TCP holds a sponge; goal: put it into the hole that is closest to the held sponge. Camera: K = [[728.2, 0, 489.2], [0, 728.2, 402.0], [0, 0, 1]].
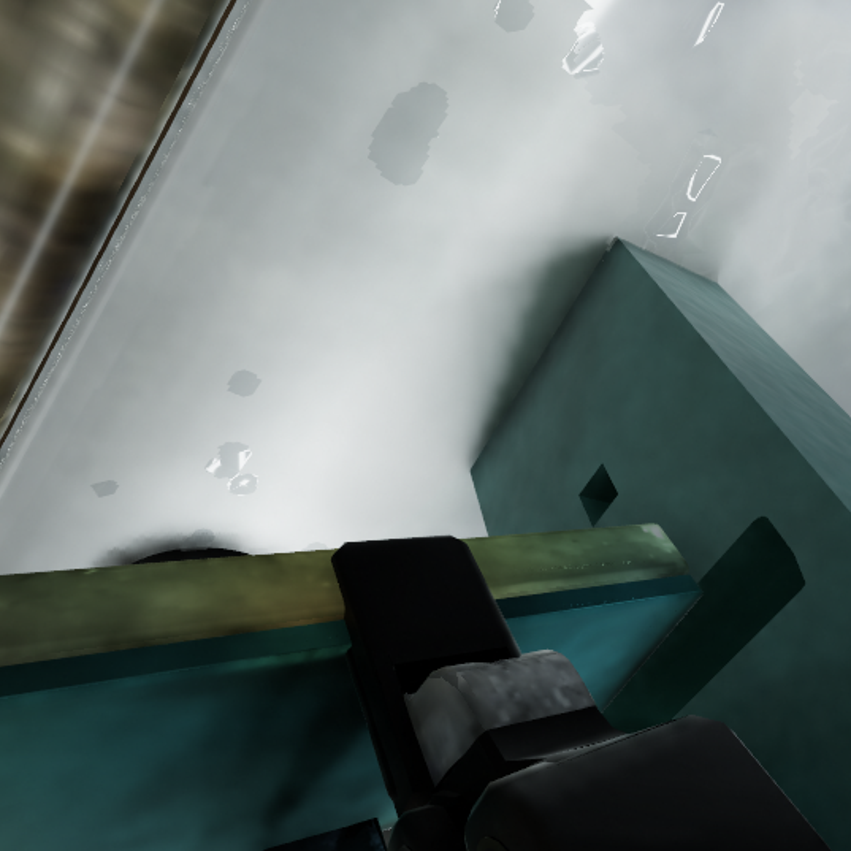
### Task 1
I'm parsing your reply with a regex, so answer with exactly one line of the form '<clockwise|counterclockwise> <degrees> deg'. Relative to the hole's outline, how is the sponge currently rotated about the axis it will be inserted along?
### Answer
clockwise 2 deg
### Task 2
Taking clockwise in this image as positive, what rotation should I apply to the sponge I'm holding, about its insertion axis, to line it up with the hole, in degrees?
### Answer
-2°
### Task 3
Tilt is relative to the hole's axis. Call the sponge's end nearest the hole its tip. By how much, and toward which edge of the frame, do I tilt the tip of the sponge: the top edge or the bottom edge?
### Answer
15° toward the bottom edge
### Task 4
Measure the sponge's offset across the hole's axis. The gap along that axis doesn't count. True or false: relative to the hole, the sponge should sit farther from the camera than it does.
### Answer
False
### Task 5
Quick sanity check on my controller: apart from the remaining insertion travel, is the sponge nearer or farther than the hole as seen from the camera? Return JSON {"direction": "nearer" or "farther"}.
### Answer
{"direction": "farther"}
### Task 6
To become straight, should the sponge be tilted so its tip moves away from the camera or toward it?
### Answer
It should be tilted so its tip moves toward the camera.
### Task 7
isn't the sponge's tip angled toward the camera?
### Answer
no
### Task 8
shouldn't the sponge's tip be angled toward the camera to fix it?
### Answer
yes
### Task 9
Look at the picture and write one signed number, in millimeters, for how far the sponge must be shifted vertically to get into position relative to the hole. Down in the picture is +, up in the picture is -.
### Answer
-3.0 mm
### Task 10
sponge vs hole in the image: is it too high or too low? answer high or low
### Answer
low
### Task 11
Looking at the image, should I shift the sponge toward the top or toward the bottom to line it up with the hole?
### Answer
Shift it toward the top of the image.
